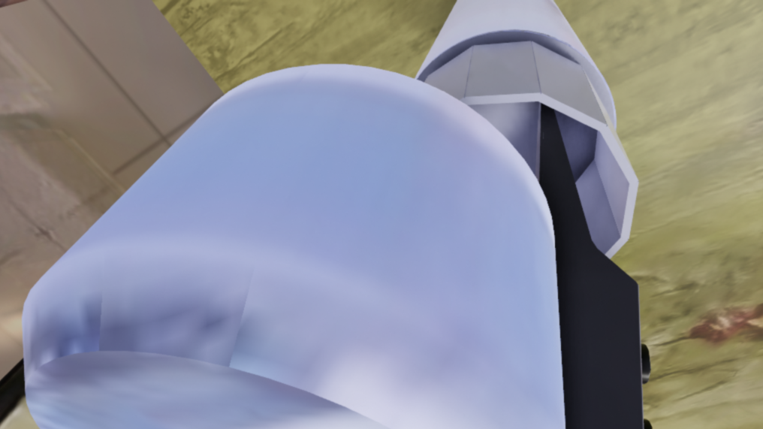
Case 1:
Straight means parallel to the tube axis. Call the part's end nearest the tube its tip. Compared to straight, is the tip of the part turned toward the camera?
Yes
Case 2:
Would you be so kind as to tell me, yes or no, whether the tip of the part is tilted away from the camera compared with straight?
No
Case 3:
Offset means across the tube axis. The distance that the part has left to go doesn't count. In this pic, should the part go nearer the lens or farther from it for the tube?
Farther
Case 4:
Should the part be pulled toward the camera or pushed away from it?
pushed
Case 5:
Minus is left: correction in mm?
21.4 mm
